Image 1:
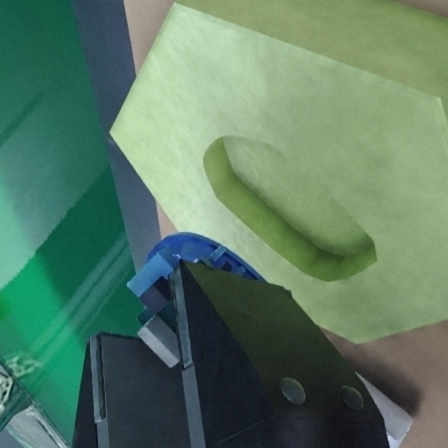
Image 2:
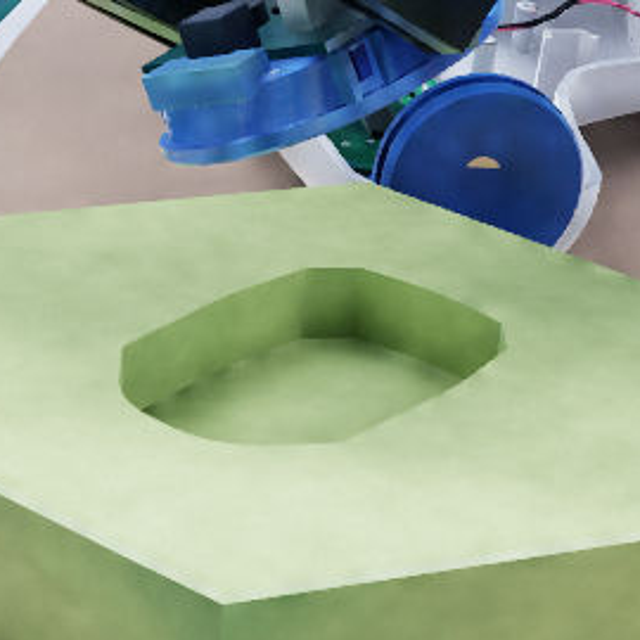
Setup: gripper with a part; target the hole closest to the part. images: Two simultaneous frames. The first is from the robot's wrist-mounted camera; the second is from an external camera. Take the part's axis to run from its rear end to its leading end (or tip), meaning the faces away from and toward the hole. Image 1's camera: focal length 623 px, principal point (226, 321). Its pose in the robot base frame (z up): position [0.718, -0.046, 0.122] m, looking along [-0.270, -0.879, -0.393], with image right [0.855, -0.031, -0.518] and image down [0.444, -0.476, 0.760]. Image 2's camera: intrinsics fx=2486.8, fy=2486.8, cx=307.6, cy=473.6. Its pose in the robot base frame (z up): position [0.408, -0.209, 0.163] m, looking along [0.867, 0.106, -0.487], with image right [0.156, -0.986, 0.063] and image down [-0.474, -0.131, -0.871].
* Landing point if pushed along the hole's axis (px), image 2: (320, 344)
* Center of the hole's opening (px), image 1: (284, 212)
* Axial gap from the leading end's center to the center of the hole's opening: 31.8 mm
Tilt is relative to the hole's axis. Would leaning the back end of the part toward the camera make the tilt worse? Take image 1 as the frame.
Yes
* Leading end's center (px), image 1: (231, 310)
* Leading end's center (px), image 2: (338, 97)
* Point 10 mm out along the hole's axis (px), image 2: (313, 278)
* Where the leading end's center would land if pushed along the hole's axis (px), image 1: (294, 219)
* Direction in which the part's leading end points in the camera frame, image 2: [0.31, 0.88, 0.36]
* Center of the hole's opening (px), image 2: (308, 354)
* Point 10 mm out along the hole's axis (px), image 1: (265, 239)
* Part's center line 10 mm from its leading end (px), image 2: (311, 15)
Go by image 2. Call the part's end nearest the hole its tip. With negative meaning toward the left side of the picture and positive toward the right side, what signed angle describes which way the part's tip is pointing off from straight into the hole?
+22.1°
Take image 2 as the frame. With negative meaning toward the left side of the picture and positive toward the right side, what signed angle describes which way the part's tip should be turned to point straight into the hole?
-22.1°
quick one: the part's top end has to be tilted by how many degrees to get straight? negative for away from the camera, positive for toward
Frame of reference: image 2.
+6.1°
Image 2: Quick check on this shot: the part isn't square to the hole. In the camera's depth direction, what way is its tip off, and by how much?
Toward the camera, 6.1°
